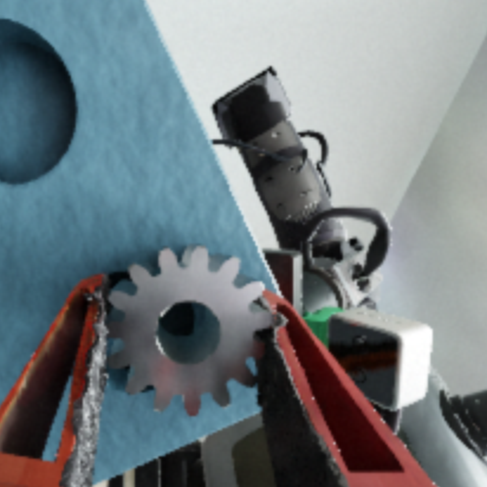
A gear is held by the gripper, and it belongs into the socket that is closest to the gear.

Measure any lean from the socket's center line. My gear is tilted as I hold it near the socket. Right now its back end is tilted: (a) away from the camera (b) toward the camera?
b
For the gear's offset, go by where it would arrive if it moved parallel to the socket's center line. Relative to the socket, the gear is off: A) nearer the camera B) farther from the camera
A
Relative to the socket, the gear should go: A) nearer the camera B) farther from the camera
B
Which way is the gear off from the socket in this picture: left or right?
right
